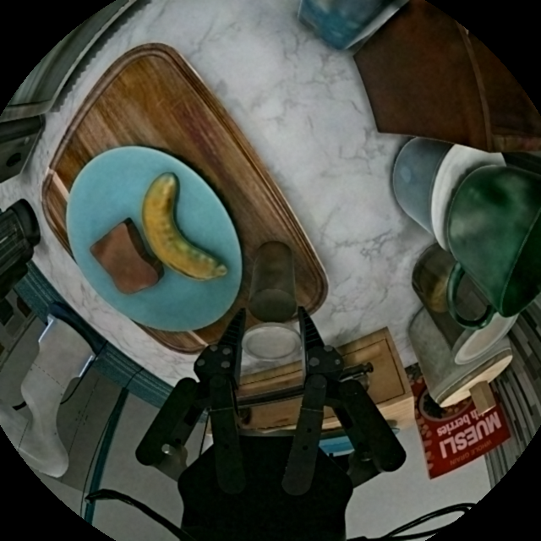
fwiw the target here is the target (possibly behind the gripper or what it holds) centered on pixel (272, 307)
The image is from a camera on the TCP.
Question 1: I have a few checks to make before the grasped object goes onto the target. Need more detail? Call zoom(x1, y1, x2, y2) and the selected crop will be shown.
zoom(220, 290, 330, 400)
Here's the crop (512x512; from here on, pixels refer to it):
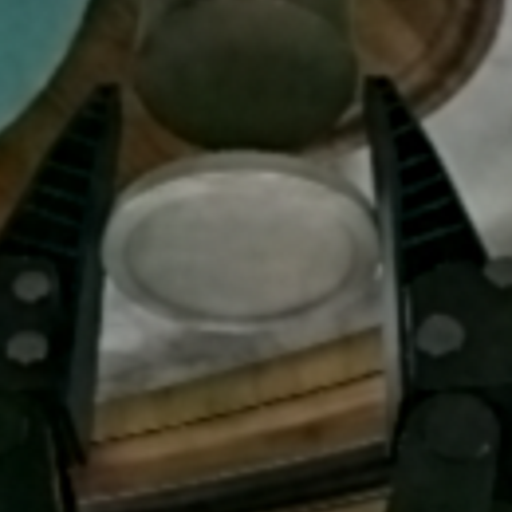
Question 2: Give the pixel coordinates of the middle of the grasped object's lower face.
[242, 237]
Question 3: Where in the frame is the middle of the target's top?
[244, 83]
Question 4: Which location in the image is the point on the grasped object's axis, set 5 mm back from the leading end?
[241, 263]
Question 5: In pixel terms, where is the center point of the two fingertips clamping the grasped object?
[242, 94]
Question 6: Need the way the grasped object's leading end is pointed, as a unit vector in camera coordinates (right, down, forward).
[0.01, -0.58, 0.82]
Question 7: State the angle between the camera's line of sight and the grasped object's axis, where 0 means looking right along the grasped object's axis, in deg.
54
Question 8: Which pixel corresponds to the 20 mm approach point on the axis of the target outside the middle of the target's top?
[240, 173]
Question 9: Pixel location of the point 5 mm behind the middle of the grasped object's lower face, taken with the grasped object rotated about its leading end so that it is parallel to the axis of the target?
[241, 263]
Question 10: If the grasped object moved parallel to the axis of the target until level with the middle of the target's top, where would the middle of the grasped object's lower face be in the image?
[246, 102]
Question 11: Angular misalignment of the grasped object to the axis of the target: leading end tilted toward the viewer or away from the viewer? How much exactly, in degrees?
0 degrees
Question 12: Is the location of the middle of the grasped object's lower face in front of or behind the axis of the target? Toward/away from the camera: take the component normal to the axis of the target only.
Behind
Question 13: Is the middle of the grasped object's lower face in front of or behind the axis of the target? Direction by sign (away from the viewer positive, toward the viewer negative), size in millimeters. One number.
5
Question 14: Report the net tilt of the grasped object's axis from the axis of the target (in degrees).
1
